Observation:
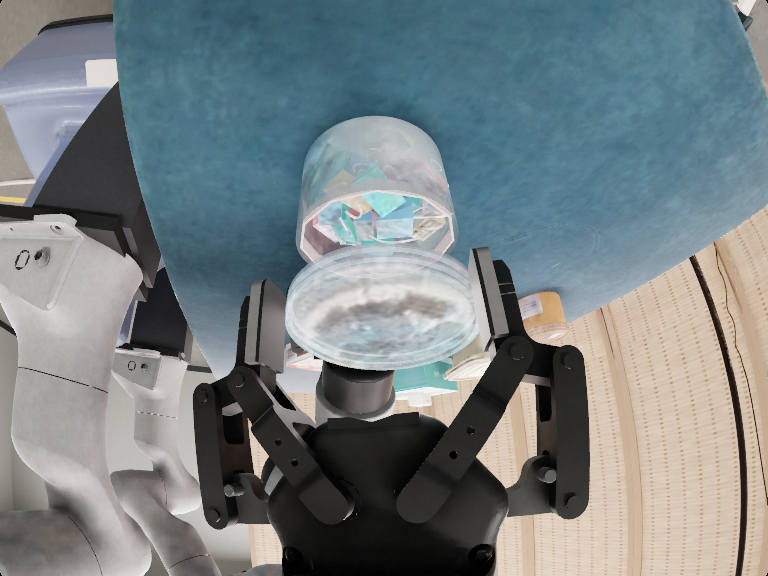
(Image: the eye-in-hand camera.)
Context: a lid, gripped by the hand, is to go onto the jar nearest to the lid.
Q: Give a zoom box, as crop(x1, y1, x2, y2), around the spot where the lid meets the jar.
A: crop(230, 90, 530, 390)
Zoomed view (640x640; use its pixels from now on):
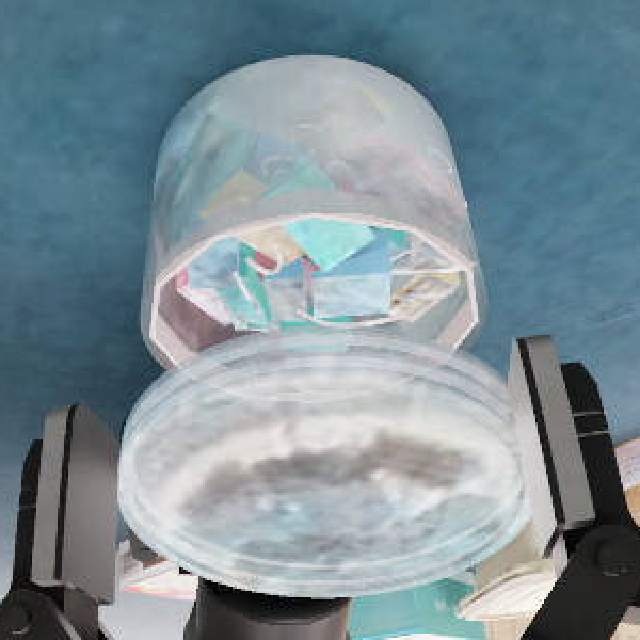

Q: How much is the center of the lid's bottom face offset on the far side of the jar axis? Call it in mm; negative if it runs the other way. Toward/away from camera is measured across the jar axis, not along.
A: -4.2

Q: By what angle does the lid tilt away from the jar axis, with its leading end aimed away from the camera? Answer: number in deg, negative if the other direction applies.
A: +12

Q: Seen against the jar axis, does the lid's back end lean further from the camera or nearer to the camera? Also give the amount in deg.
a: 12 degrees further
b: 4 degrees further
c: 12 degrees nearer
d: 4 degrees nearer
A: c

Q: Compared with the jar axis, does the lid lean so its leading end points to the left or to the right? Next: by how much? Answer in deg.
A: 2 degrees right

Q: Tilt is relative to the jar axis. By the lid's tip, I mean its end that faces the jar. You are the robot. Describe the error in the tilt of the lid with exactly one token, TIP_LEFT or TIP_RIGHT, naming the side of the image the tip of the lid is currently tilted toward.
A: TIP_RIGHT
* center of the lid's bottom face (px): (329, 471)
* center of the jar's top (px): (314, 326)
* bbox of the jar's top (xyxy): [150, 216, 478, 402]
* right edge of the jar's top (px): (477, 317)
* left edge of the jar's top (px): (152, 339)
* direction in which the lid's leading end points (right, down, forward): [-0.02, -0.80, 0.60]
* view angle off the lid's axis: 57 degrees
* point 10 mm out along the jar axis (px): (316, 357)
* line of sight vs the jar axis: 57 degrees
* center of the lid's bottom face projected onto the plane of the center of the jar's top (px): (318, 318)
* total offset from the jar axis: 4.4 mm
